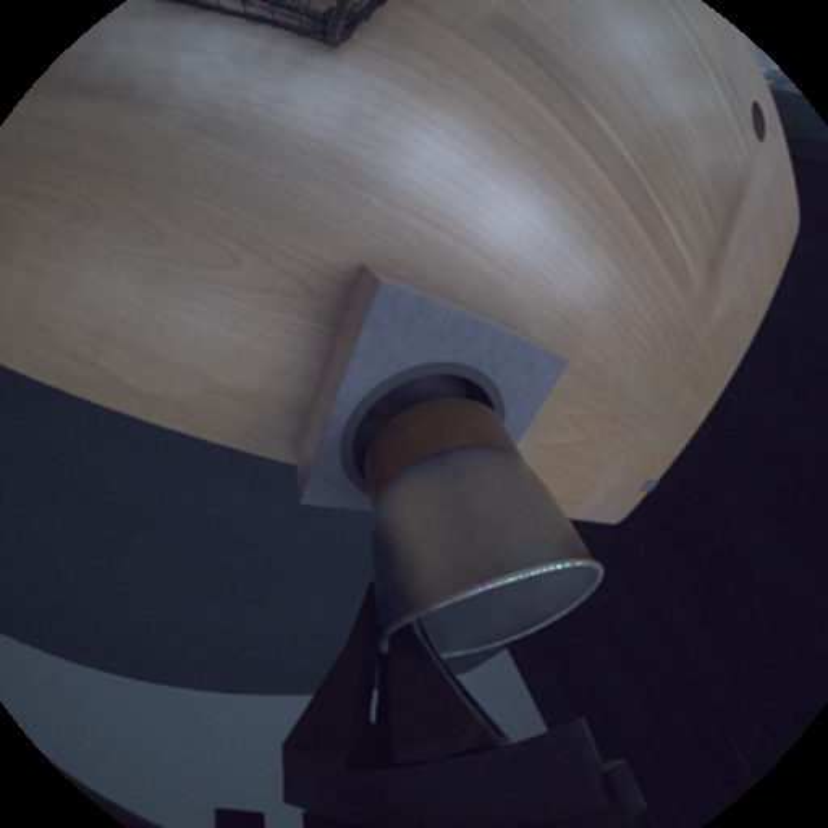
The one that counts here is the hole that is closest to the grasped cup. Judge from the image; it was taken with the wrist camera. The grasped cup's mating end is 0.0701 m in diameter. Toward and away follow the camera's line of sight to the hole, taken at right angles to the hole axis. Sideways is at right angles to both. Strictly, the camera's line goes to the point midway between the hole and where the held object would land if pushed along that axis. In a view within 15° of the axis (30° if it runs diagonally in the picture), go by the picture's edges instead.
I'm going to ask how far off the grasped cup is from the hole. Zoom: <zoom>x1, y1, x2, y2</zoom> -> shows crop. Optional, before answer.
<zoom>200, 358, 670, 828</zoom>
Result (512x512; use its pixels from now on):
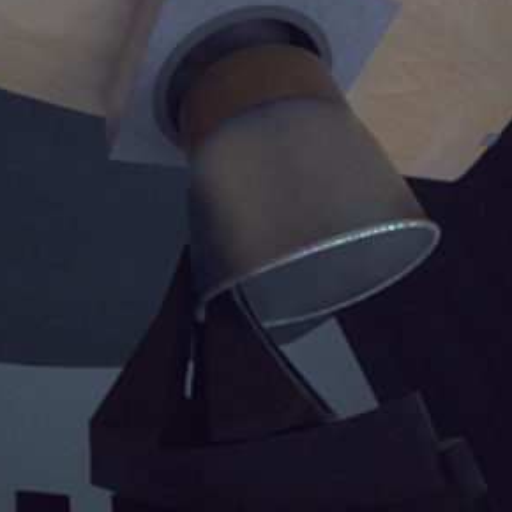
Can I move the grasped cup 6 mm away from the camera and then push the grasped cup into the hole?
Not yet. That move goes the wrong way. Tilt the grasped cup's back end 7.1° right, pivoting on its leading end. Move the grasped cup 6 mm towards the camera. Then push it straight in.
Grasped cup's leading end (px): (259, 109)
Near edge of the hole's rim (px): (214, 31)
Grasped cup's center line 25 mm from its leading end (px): (275, 153)
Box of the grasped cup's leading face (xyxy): [179, 43, 333, 159]
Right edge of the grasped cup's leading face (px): (332, 76)
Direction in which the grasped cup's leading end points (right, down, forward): [-0.19, -0.60, 0.78]
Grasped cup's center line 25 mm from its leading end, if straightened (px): (282, 150)
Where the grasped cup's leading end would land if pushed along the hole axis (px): (254, 99)
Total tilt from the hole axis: 7.1°
